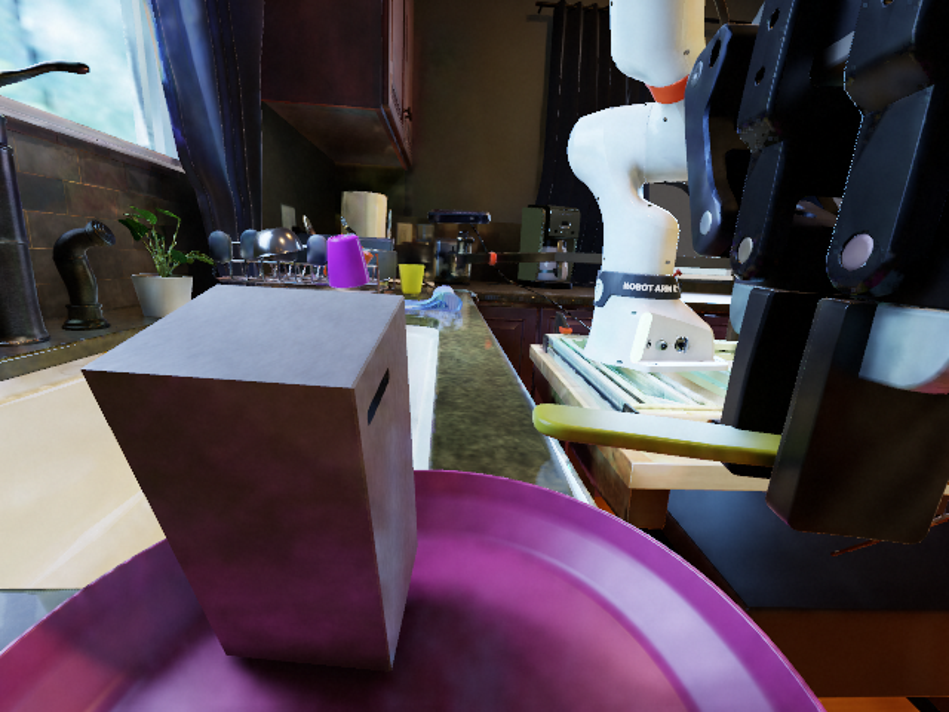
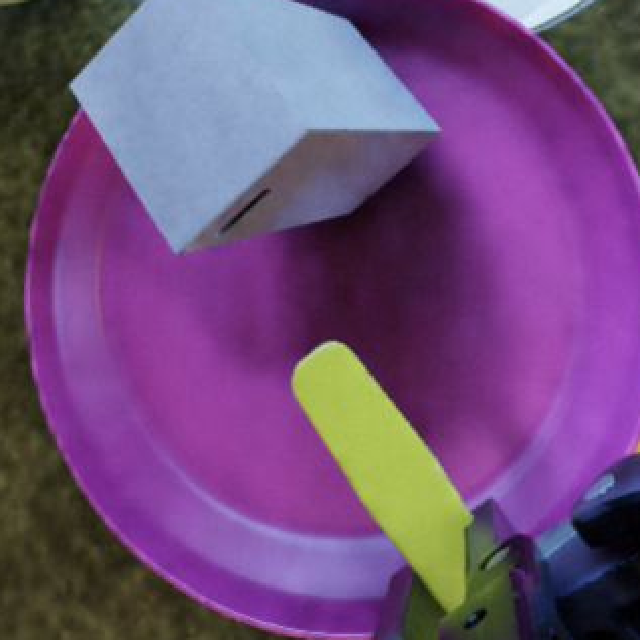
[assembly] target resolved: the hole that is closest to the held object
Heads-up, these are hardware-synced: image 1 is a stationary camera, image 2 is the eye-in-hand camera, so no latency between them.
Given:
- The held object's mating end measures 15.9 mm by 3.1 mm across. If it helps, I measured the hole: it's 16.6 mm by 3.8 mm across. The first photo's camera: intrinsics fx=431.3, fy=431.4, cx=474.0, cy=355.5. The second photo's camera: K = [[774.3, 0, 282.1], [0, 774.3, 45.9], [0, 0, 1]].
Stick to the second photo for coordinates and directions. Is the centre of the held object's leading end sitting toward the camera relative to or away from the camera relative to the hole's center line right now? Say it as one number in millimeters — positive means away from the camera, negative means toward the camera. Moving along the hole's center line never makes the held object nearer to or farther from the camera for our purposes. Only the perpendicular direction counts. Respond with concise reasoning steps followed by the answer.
The second photo: leading end at (309, 353), hole at (242, 212)
The first photo: leading end at (533, 417), hole at (379, 394)
Let g be the gap along the axis, d the offset away from the second photo's camera, and s the offset to the right in the second photo
s ≈ -4.8 mm
In the second photo it looks 30.5 mm out along the axis: 0.97 g + 0.24 d = 30.5
In the first photo it looks 2.3 mm across the axis (down is positive): 0.99 d - 0.15 s = 2.3
Solving: g = 31.0 mm, d = 1.6 mm
Final answer: +1.6
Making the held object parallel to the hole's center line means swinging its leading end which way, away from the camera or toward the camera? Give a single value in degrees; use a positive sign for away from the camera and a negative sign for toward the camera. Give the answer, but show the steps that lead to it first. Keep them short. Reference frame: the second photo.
If it were straight, the held object would be seen about 86° from end-on
It's seen about 90° from end-on
Its rear end leans 90 - 86 = 4° away from the camera, so its leading end points toward the camera
Final answer: +4
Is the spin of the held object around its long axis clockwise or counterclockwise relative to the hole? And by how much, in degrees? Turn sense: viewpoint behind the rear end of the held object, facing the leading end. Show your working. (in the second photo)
Across its leading end, its midline runs from (287, 371) to (331, 335)
Matched to the hole, that would run from (290, 369) to (329, 337)
So it's rolled about 21° clockwise
Final answer: clockwise, 21°
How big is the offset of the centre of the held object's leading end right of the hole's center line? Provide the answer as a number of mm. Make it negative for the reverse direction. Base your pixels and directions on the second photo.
-4.8
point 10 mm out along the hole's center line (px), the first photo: (427, 398)
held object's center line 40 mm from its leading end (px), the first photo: (745, 445)
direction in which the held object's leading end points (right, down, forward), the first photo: [-0.99, -0.13, 0.02]
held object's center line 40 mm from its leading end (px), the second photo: (440, 540)
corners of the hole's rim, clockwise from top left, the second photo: (212, 237), (264, 189), (273, 188), (221, 235)
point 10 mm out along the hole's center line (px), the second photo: (269, 251)
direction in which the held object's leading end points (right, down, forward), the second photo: [-0.59, -0.74, 0.31]
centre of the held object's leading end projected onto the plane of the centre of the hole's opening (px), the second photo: (225, 227)
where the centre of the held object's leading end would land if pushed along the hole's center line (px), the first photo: (372, 406)
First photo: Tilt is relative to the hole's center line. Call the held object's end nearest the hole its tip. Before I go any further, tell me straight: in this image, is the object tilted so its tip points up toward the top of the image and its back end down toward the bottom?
Yes
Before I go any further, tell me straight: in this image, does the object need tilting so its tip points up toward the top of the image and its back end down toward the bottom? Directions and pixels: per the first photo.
No
